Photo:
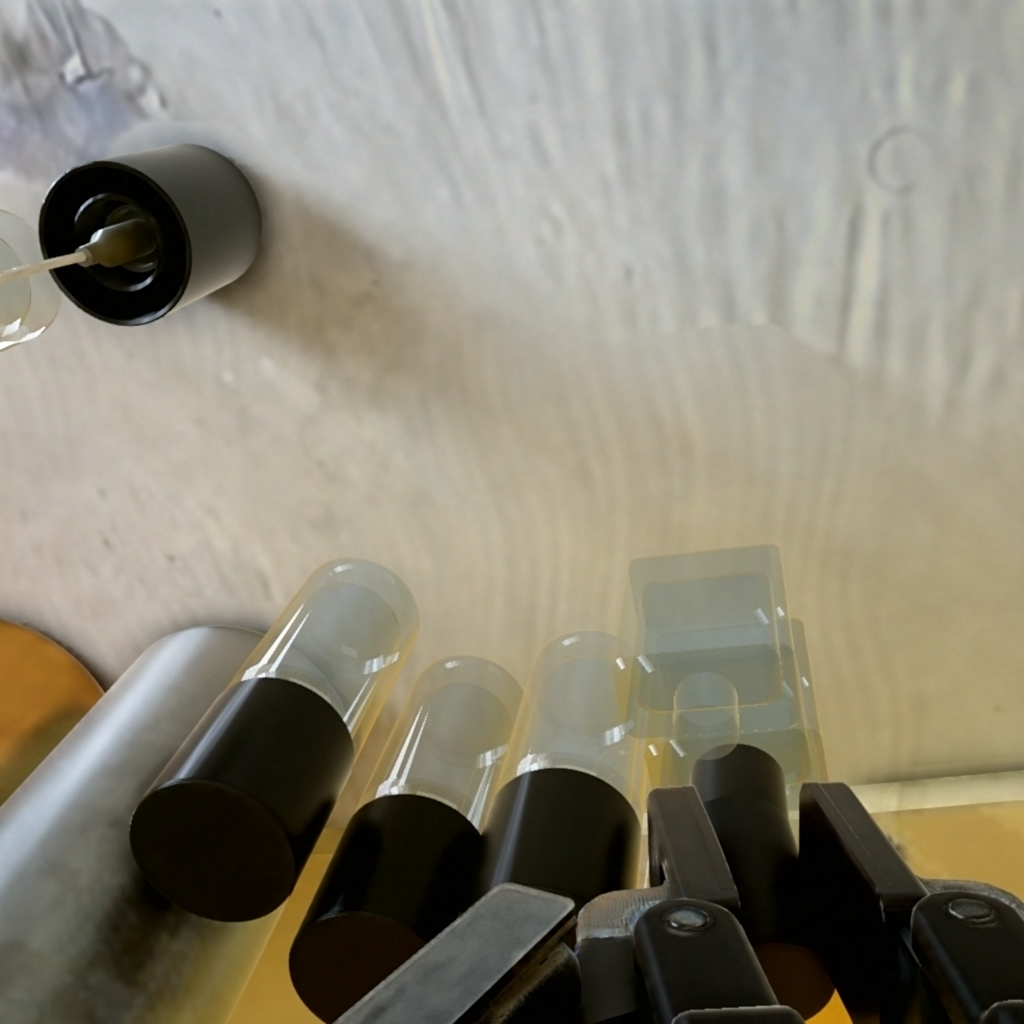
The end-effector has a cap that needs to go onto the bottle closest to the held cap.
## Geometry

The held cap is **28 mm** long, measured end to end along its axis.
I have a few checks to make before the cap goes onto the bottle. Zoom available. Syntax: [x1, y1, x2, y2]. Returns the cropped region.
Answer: [530, 594, 960, 1024]
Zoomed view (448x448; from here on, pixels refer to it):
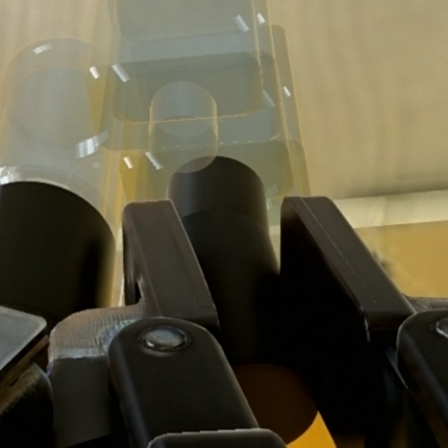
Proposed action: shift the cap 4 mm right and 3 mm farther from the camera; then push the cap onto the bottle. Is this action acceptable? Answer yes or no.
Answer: No. That move goes the wrong way. Swing the cap's tail end 10 degrees left and 7 degrees closer to the camera, pivoting on its leading end. Shift the cap 4 mm left and 3 mm farther from the camera. Then push it straight on.
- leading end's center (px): (209, 256)
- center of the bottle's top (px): (183, 144)
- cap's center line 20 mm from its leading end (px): (236, 365)
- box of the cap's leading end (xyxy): [147, 209, 272, 301]
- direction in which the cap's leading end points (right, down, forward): [-0.01, -0.49, 0.87]
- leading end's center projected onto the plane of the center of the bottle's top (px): (207, 133)
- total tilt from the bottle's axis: 12 degrees
